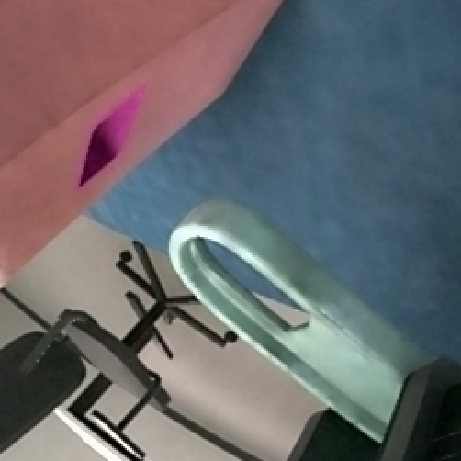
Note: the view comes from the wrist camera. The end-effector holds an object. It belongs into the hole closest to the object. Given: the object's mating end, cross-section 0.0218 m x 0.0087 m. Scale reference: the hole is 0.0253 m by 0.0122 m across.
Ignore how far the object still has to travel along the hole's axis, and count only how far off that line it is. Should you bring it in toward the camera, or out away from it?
Out away from it
